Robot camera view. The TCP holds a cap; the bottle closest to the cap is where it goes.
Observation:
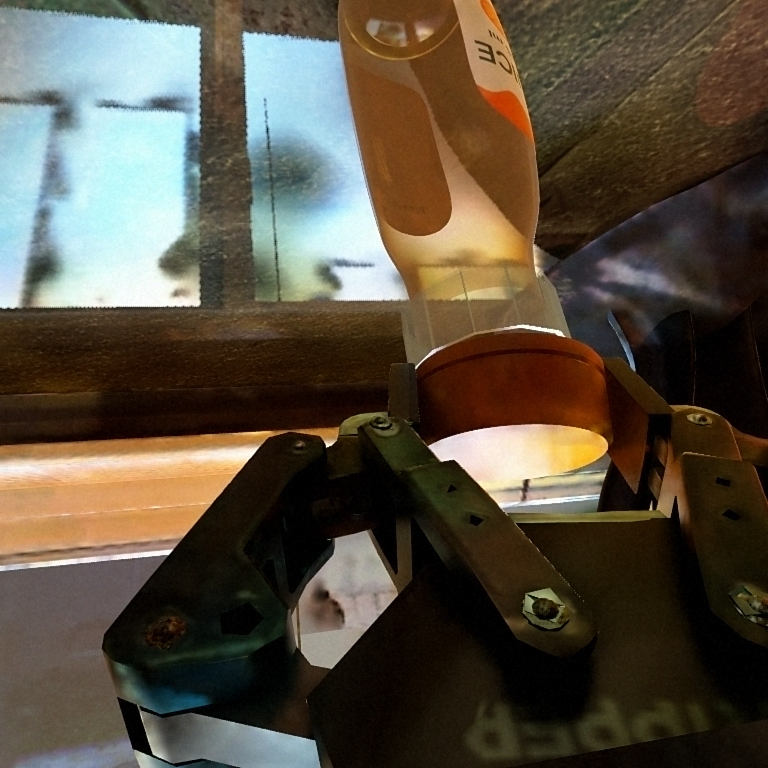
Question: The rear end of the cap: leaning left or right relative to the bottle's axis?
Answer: left
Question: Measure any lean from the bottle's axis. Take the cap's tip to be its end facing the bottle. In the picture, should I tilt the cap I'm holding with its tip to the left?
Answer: Yes
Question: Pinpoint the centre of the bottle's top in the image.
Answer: (490, 369)
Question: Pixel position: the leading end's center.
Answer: (503, 378)
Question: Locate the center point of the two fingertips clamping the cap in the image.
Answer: (499, 385)
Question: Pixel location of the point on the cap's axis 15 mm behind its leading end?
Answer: (508, 426)
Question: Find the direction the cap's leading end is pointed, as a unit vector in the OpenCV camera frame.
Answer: [0.00, -0.90, 0.43]
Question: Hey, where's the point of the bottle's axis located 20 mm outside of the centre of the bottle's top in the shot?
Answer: (505, 433)
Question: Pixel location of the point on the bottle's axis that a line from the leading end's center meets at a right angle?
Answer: (493, 381)
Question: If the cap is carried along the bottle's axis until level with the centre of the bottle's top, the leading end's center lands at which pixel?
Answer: (500, 366)
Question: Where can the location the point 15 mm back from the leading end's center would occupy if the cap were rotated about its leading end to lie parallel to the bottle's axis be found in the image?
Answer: (515, 426)
